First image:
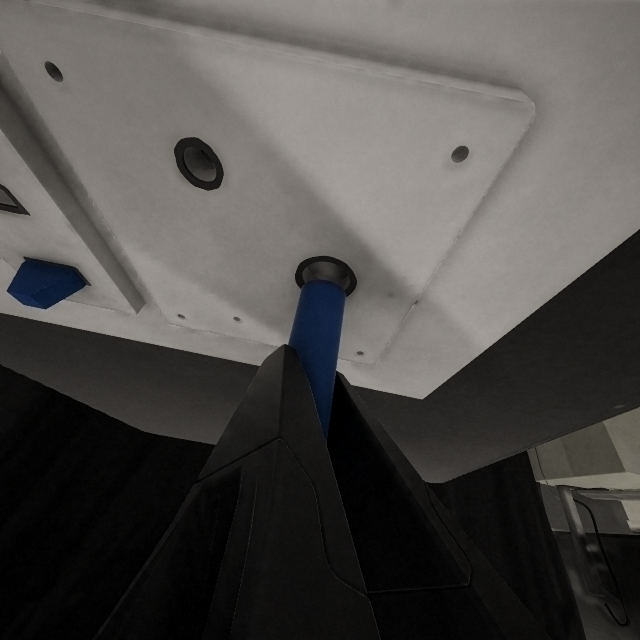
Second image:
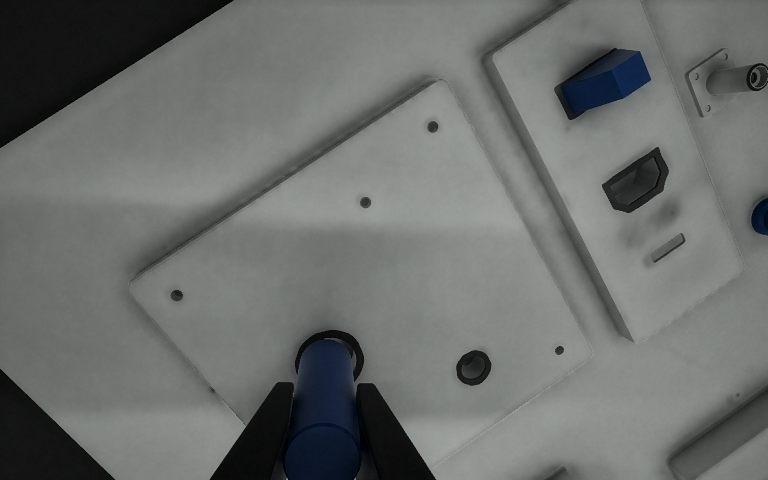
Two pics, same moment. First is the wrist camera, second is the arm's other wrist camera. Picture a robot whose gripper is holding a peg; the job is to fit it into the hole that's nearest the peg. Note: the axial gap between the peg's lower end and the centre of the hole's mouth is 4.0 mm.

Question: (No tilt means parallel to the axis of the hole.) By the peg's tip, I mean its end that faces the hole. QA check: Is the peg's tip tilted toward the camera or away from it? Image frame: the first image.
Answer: The tip is tilted 6° toward the camera.
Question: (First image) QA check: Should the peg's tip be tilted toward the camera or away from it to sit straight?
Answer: The tip should be tilted 6° away from the camera.
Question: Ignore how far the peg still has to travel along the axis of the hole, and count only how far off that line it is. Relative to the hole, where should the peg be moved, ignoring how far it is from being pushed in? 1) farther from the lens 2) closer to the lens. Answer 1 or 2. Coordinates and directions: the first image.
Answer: 2
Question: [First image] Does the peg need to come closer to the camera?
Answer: Yes.
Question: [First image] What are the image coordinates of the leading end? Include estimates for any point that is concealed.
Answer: [323, 292]
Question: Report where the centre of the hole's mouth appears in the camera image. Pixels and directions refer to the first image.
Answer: [325, 280]
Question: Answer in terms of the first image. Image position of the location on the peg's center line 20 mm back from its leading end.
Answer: [314, 343]
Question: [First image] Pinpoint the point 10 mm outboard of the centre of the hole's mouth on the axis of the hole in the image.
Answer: [321, 301]
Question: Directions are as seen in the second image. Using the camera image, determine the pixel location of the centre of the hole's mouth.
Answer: [329, 362]
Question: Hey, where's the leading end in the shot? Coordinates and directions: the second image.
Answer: [326, 363]
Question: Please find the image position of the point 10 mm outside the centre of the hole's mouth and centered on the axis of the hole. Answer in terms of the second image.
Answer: [332, 378]
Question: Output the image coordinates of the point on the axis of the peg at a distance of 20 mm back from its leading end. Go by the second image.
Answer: [325, 393]
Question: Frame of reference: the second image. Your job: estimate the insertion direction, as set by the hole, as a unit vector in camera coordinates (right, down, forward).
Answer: [-0.19, -0.21, 0.96]
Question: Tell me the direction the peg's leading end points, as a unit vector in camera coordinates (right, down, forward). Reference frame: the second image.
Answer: [-0.11, -0.13, 0.98]
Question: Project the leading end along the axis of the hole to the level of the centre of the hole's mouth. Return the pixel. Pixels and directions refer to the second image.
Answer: [325, 357]
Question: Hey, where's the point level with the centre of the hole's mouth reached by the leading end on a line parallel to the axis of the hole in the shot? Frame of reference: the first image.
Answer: [325, 284]
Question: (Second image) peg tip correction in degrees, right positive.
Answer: -4
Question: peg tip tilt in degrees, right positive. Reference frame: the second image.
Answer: 4
